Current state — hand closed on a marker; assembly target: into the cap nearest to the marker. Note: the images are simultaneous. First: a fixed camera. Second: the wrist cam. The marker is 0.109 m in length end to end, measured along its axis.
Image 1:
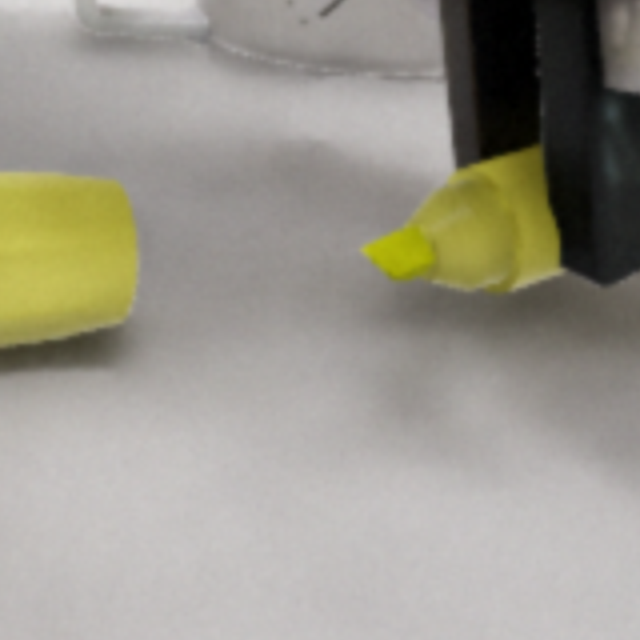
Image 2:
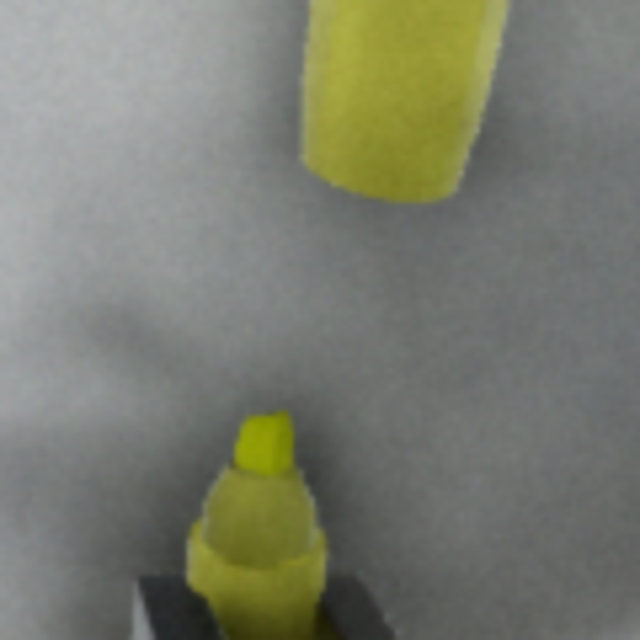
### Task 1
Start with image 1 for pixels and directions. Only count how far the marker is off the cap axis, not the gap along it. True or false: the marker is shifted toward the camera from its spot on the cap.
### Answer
True
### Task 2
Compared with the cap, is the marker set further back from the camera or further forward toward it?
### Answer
Further forward
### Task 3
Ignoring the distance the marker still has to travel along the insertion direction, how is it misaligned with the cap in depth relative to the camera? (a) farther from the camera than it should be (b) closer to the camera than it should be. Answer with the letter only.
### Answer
b
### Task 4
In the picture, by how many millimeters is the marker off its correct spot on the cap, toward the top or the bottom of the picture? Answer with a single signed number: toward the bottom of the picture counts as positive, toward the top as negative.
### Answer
+3 mm
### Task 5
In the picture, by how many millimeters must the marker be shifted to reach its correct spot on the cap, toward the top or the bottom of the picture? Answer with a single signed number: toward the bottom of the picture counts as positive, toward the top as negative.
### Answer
-3 mm
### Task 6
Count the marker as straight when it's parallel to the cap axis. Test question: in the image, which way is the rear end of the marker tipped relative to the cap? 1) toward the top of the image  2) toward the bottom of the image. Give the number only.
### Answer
1
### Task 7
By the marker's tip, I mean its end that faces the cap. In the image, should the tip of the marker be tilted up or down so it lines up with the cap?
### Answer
up
